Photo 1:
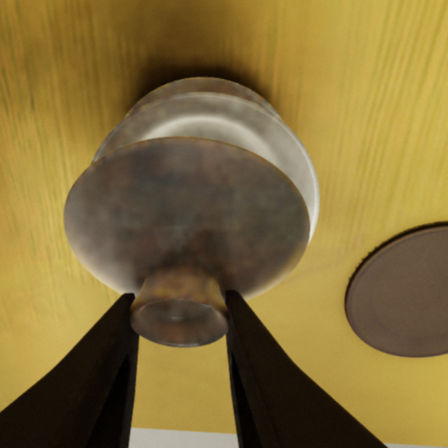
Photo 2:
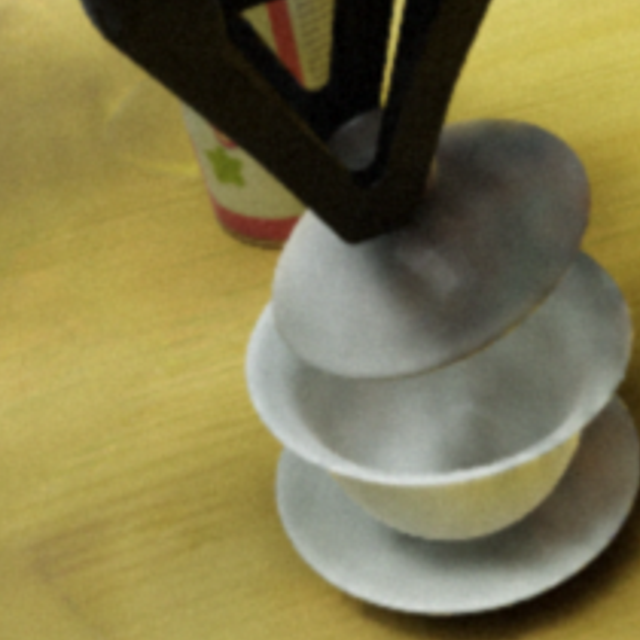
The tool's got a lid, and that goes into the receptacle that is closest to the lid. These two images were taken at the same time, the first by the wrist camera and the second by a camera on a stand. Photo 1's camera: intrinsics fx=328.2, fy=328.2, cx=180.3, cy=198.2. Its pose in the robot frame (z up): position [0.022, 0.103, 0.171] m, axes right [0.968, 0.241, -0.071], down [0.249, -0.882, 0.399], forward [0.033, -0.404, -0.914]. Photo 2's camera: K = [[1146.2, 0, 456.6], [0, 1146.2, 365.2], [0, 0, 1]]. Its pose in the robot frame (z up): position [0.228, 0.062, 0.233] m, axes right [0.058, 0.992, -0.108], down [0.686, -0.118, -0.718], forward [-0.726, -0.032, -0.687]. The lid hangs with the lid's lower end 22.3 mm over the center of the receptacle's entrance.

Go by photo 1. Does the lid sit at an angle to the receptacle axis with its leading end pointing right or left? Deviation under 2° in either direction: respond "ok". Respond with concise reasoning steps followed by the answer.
Leading end at (184, 238)
20 mm back along its center line: (180, 294)
If it were straight, that would be at (180, 278)
The difference has a component of 1.9 px right
At about 3.8 px/mm, that's 1.9 / 3.8 = 0.5 mm
Its back end leans asin(0.5 / 20) = 1° that way, so its leading end points left
Answer: ok
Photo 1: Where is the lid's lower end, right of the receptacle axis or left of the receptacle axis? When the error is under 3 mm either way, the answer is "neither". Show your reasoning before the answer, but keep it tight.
Leading end at (184, 238), receptacle at (200, 213)
Gap along the axis ≈ 22.3 mm
Pushed straight in, it lands at (188, 208)
Its miss has a component of 12.0 px left
Scale that way ≈ 2.66 px/mm
Offset = 12.0 / 2.66 = 4.5 mm
Answer: Left
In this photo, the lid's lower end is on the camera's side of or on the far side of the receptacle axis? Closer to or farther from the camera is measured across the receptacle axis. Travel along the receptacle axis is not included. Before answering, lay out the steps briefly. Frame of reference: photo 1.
Photo 1: leading end at (184, 238), receptacle at (200, 213)
Photo 2: leading end at (427, 244), receptacle at (437, 335)
Let g be the gap along the axis, d the offset away from photo 1's camera, and s the offset to the right in photo 1
s ≈ -4.5 mm
In photo 1 it looks 8.2 mm out along the axis: 0.44 g + 0.9 d + 0.04 s = 8.2
In photo 2 it looks 19.7 mm out along the axis: 0.75 g - 0.08 d - 0.66 s = 19.7
Solving: g = 22.1 mm, d = -1.5 mm
Answer: Camera's side
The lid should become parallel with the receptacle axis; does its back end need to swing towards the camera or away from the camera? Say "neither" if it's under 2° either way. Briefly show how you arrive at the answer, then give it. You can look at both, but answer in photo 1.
Leading end at (184, 238)
20 mm back along its center line: (180, 294)
If it were straight, that would be at (180, 278)
The difference has a component of 18.3 px away from the camera
At about 3.07 px/mm, that's 18.3 / 3.07 = 6.0 mm
Its back end leans asin(6.0 / 20) = 17° that way, so its leading end points towards the camera
Answer: Towards
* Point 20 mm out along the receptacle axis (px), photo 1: (198, 240)
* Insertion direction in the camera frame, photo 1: [0.07, -0.40, 0.91]
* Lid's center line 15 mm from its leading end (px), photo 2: (398, 196)
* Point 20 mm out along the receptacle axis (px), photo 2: (425, 267)
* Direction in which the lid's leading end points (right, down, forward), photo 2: [0.38, 0.60, 0.70]
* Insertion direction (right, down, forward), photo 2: [0.11, 0.72, 0.69]
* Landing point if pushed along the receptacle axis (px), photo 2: (439, 321)
